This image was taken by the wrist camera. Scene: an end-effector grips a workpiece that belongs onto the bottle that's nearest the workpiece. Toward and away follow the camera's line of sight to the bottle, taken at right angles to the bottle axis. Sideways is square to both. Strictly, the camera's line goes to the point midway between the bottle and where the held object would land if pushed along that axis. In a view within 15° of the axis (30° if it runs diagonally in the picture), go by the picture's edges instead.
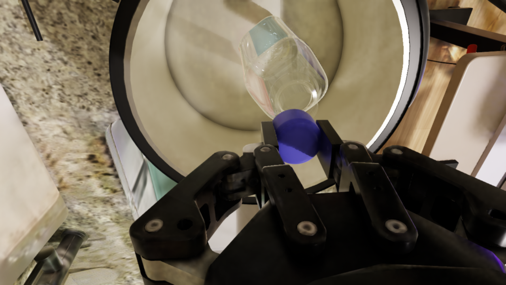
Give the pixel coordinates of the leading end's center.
(292, 131)
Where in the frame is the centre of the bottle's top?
(300, 109)
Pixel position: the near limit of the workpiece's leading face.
(282, 111)
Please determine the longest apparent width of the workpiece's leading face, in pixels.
48 px
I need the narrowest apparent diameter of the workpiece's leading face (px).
42 px
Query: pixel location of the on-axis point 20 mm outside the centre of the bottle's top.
(307, 123)
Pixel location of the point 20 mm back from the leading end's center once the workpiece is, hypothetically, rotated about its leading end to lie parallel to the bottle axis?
(299, 148)
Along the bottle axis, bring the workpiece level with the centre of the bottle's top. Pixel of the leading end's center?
(287, 119)
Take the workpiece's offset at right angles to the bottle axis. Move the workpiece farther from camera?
No
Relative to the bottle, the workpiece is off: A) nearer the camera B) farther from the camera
B
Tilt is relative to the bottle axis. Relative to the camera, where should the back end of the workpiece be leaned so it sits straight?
Away from the camera
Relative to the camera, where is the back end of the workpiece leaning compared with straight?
Toward the camera
